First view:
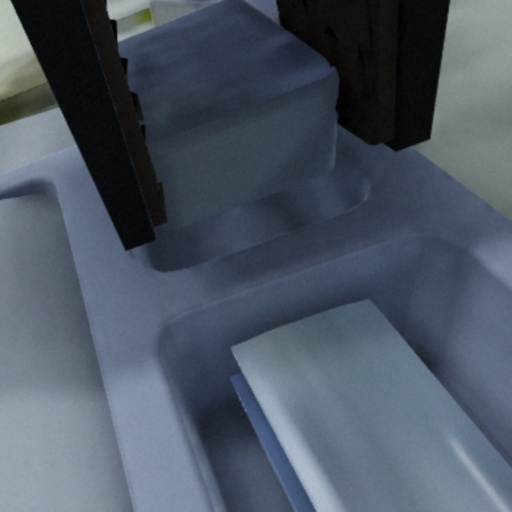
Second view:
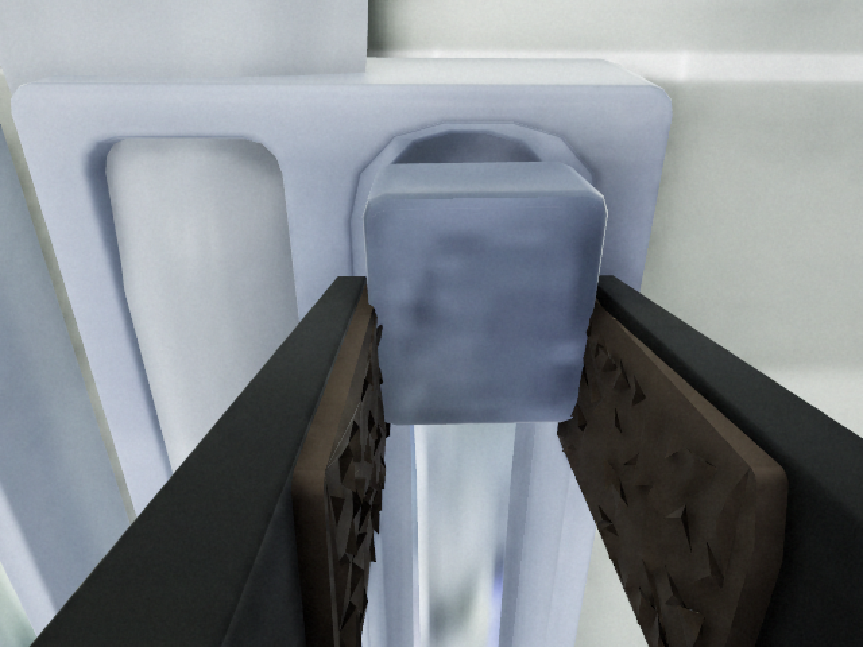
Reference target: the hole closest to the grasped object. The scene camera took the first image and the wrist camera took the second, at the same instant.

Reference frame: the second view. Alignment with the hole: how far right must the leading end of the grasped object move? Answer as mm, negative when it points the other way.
0.3
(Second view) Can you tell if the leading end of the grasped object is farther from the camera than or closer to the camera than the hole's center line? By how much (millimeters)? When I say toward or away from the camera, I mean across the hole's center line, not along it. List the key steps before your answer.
The second view: leading end at (471, 269), hole at (473, 270)
The first view: leading end at (210, 152), hole at (219, 172)
Let g be the gap along the axis, d the offset away from the second view's camera, and s the offset to the right in the second view
s ≈ -0.3 mm
In the second view it looks -0.2 mm out along the axis: 0.36 g + 0.93 d = -0.2
In the first view it looks 3.5 mm out along the axis: 0.79 g - 0.53 d + 0.3 s = 3.5
Solving: g = 3.5 mm, d = -1.6 mm
Answer: closer, 1.6 mm
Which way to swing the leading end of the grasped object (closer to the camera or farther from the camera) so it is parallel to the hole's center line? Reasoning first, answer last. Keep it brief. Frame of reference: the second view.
If it were straight, the grasped object would be seen about 21° from end-on
It's seen about 23° from end-on
Its back end leans 23 - 21 = 2° farther from the camera, so its leading end points closer to the camera
Answer: farther
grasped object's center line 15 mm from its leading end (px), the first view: (198, 72)
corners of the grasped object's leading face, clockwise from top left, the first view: (112, 134), (247, 82), (341, 176), (163, 242)
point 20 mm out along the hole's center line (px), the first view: (201, 63)
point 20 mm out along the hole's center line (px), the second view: (485, 327)
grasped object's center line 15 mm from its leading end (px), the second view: (481, 316)
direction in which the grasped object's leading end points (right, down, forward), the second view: [-0.02, -0.48, 0.88]
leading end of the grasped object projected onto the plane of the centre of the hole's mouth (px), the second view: (469, 261)
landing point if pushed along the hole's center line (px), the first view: (213, 168)
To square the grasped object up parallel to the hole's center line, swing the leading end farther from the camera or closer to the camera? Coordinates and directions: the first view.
closer
